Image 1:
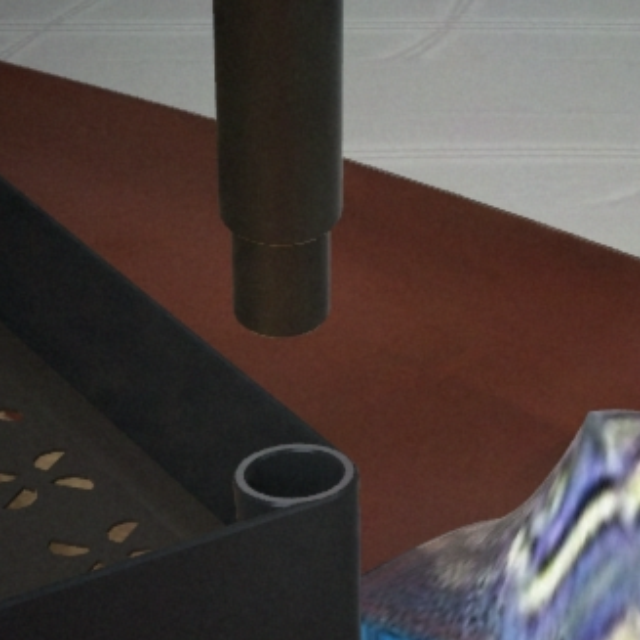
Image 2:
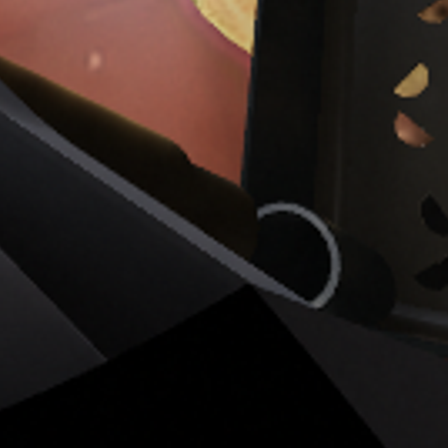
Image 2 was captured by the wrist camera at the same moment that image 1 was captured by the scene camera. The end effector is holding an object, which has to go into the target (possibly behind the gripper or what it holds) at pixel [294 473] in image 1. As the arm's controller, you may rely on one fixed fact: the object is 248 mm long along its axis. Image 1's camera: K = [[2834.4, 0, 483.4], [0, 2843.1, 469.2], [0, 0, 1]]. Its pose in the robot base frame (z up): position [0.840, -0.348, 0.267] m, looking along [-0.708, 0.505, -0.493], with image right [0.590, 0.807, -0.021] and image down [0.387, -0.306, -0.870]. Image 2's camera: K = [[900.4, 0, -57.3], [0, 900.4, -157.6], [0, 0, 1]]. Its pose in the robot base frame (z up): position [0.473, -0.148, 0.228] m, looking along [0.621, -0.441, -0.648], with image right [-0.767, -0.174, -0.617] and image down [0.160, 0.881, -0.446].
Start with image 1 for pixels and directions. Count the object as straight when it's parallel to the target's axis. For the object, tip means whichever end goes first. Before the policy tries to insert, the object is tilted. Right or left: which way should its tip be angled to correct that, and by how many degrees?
Right, 2 degrees
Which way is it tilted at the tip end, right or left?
left
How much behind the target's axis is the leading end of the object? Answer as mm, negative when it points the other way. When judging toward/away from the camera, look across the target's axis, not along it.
-0.2
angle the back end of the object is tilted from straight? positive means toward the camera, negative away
+11°
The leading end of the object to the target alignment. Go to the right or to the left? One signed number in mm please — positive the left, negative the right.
-0.4
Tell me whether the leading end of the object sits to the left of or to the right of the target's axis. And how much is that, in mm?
0.4 mm left
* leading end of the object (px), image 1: [281, 310]
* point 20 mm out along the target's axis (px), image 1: [287, 349]
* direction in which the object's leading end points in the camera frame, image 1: [-0.04, 0.76, 0.65]
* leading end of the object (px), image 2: [220, 228]
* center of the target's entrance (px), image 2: [286, 258]
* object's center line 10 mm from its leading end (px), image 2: [178, 210]
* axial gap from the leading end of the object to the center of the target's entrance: 26.2 mm
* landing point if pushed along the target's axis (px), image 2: [286, 254]
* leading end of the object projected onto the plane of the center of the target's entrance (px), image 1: [291, 474]
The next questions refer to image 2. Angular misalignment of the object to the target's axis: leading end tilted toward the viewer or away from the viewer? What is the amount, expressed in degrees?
12° toward
